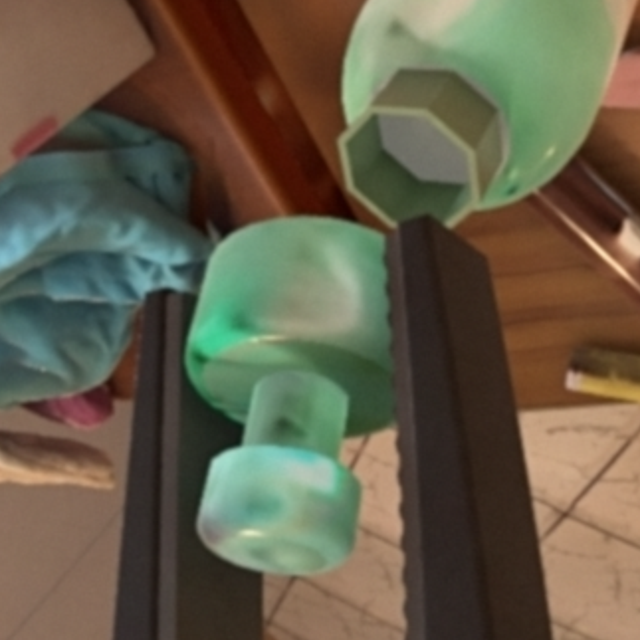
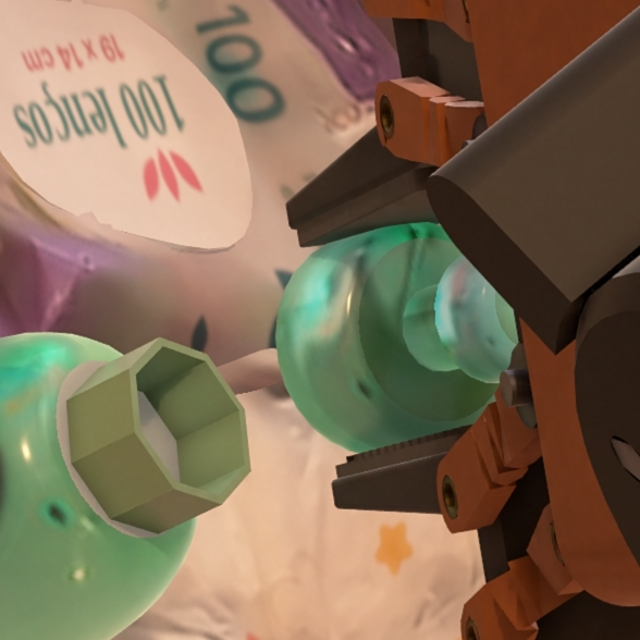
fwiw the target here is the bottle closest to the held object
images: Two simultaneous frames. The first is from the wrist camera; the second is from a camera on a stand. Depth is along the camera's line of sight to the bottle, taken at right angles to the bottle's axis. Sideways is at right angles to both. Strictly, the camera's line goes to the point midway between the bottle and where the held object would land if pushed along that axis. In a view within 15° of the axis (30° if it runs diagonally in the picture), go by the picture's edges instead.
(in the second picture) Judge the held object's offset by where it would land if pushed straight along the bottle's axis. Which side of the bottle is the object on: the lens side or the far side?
the far side
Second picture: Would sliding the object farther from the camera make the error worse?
Yes
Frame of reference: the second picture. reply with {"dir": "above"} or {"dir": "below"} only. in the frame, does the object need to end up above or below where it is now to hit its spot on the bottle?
{"dir": "above"}
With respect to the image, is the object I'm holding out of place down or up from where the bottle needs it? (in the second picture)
down
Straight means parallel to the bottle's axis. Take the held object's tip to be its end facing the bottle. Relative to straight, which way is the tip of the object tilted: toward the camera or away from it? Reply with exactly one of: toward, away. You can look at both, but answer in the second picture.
away
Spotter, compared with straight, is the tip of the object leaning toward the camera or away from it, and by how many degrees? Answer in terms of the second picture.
Away from the camera, 20°
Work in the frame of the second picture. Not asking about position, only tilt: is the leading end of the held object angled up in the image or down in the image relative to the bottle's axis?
Up
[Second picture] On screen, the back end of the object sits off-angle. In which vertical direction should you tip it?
Up
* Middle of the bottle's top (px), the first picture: (407, 171)
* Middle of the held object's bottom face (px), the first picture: (319, 288)
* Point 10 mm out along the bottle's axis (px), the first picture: (385, 203)
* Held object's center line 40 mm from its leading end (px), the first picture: (274, 540)
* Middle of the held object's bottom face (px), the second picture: (366, 346)
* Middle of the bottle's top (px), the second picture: (191, 420)
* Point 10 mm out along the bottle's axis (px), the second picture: (236, 397)
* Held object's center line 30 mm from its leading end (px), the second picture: (483, 317)
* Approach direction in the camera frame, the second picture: [-0.72, 0.36, 0.59]
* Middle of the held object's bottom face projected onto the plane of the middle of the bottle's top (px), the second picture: (200, 426)
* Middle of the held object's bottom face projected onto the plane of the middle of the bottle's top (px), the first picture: (409, 161)
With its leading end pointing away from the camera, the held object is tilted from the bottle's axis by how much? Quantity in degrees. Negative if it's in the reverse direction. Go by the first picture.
-1
